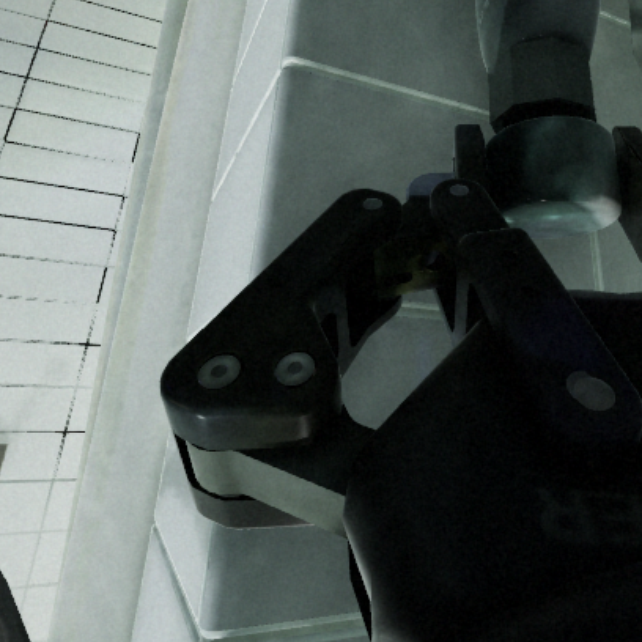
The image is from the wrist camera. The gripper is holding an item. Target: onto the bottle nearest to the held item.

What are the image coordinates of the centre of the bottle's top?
(544, 125)
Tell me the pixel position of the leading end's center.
(547, 143)
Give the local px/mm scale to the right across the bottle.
3.5
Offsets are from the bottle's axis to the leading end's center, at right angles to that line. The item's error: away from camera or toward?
Toward the camera.
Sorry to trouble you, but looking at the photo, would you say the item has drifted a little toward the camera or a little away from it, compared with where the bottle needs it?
toward
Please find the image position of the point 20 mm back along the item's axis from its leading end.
(552, 210)
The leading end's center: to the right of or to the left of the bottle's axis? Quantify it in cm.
right, 0.03 cm
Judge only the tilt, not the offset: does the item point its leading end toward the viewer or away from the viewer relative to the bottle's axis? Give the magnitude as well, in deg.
toward, 1°
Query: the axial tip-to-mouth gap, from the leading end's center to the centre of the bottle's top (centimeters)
0.66 cm
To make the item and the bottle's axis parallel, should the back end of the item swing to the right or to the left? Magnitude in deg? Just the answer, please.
0°
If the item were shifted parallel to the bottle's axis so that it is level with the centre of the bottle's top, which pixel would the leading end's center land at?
(545, 123)
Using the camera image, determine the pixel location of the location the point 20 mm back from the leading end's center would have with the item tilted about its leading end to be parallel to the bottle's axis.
(552, 209)
